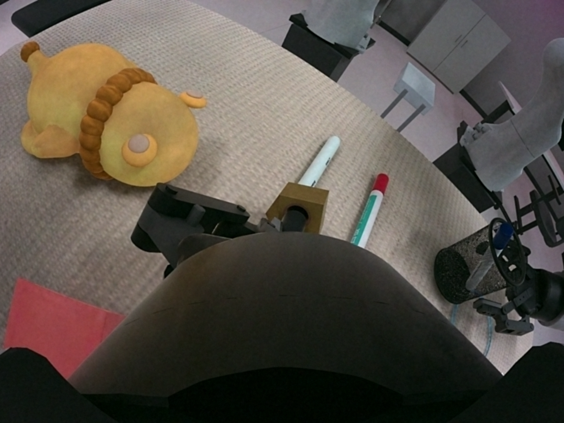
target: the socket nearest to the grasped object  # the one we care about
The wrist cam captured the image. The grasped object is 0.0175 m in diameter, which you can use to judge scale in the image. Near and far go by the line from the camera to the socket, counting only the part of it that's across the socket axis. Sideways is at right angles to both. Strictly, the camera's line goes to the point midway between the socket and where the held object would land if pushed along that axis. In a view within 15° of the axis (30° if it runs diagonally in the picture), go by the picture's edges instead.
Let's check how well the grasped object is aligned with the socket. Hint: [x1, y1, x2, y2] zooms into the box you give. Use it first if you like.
[230, 160, 330, 260]
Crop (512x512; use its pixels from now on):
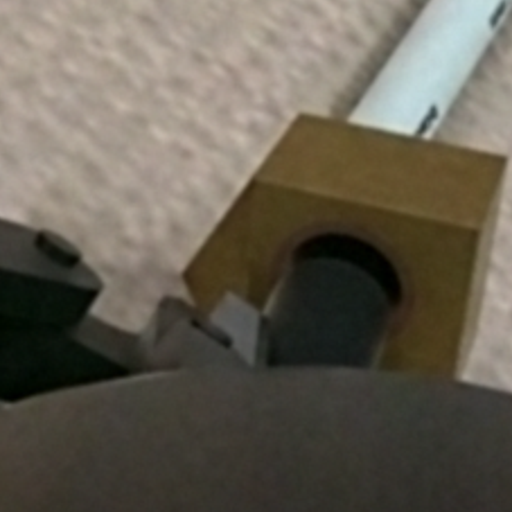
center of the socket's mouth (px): (342, 287)
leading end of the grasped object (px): (332, 306)
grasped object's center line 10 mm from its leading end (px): (317, 344)
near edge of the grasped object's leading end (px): (356, 261)
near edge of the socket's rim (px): (365, 241)
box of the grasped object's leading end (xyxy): [275, 254, 391, 356]
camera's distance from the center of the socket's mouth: 20.3 cm
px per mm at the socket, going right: 6.7
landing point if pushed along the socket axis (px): (342, 289)
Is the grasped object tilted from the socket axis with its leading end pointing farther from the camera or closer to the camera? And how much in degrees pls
1.8 degrees farther
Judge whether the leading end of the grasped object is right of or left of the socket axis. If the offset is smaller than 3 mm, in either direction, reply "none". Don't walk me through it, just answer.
none
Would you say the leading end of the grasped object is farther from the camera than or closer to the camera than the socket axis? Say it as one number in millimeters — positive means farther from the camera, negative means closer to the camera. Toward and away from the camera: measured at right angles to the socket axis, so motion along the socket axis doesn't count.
+0.3
